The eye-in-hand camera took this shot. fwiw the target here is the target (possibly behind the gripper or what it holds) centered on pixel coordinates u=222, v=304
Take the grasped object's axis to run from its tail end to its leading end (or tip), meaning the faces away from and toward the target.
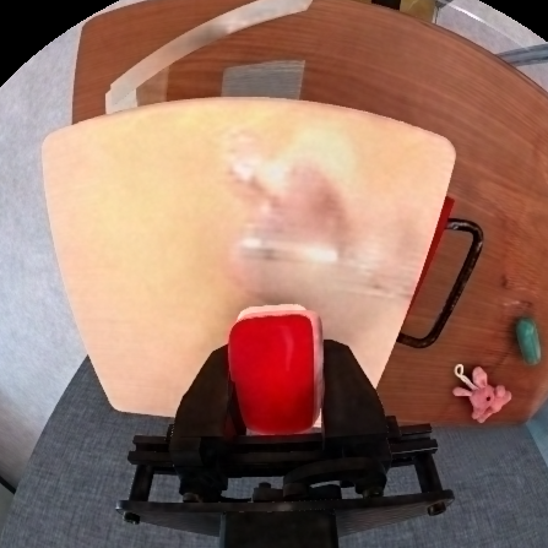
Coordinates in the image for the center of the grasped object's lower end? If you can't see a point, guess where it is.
(277, 354)

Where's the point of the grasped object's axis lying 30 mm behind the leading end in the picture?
(275, 405)

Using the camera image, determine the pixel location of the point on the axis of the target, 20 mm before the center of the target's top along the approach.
(212, 333)

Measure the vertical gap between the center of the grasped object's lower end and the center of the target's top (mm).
6 mm

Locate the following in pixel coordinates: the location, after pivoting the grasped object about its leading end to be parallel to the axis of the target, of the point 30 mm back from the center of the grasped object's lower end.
(276, 410)

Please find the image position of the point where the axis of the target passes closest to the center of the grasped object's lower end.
(219, 312)

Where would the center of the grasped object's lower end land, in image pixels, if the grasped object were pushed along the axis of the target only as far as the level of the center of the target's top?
(277, 345)

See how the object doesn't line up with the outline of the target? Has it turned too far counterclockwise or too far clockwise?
counterclockwise

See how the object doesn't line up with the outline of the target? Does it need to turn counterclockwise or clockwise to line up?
clockwise

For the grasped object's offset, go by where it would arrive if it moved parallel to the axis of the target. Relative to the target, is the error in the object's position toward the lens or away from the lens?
Away from the lens

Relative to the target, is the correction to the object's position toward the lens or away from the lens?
Toward the lens

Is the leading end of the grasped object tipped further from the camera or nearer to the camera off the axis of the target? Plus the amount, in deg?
Further, 5 degrees

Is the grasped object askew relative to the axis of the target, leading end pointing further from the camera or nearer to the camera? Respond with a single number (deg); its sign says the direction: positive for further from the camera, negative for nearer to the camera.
5

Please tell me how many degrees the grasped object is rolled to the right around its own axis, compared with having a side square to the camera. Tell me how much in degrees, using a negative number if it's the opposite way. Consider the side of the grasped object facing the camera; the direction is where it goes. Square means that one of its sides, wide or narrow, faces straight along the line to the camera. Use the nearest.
-6

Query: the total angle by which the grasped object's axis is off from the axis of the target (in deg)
5 degrees
